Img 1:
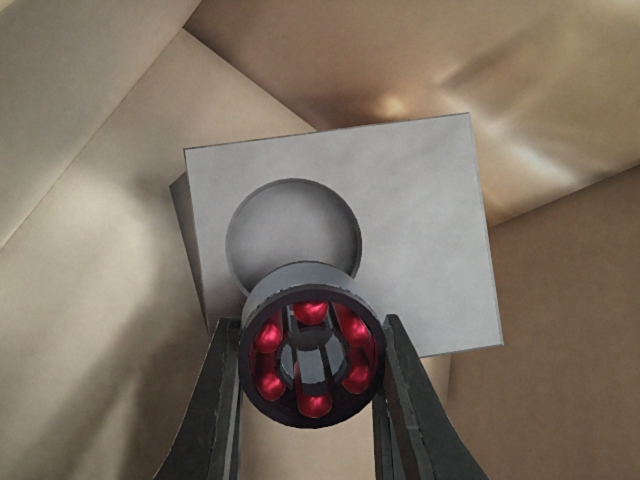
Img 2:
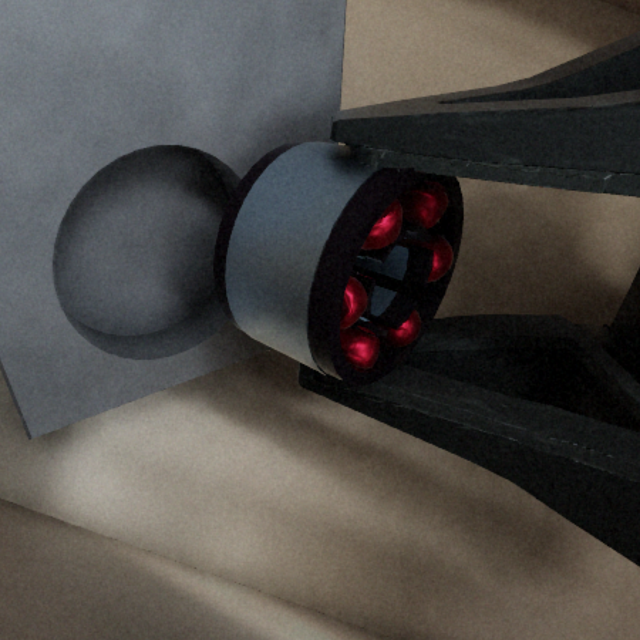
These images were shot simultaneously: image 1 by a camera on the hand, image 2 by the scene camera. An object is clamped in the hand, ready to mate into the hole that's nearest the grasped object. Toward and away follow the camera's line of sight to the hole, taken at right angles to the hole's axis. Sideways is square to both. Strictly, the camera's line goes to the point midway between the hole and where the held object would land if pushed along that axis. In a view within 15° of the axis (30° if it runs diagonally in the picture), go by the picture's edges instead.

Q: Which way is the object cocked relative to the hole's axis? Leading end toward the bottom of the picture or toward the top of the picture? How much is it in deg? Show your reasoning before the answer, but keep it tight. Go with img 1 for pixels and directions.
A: Leading end at (306, 321)
20 mm back along its center line: (312, 353)
If it were straight, that would be at (308, 333)
The difference has a component of 20.6 px toward the bottom of the picture
At about 4.24 px/mm, that's 20.6 / 4.24 = 4.9 mm
Its tail end leans asin(4.9 / 20) = 14° that way, so its leading end points toward the top of the picture
Final answer: 14 deg up

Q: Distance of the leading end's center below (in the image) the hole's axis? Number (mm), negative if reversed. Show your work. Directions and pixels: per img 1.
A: Leading end at (306, 321), hole at (294, 246)
Gap along the axis ≈ 7.2 mm
Pushed straight in, it lands at (305, 317)
Its miss has a component of 71.1 px toward the bottom of the picture
Scale that way ≈ 3.44 px/mm
Offset = 71.1 / 3.44 = 20.7 mm
Final answer: 20.7

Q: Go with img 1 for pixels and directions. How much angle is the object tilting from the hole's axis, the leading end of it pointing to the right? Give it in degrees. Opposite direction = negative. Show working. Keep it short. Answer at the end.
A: Leading end at (306, 321)
20 mm back along its center line: (312, 353)
If it were straight, that would be at (308, 333)
The difference has a component of 3.8 px to the right
At about 4.23 px/mm, that's 3.8 / 4.23 = 0.9 mm
Its tail end leans asin(0.9 / 20) = 3° that way, so its leading end points to the left
Final answer: -3
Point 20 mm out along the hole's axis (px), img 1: (294, 246)
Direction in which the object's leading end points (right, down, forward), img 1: [-0.10, -0.23, 0.97]
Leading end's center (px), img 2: (285, 244)
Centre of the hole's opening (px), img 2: (165, 263)
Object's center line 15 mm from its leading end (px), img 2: (352, 267)
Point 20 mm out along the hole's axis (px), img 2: (215, 309)
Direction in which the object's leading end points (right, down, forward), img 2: [-0.66, -0.40, 0.64]
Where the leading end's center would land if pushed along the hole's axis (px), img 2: (264, 232)

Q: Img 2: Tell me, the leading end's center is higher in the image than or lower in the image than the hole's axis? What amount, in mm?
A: 15.2 mm higher

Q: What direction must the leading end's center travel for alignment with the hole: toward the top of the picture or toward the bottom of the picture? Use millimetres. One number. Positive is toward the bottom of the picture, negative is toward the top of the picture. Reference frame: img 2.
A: 15.2
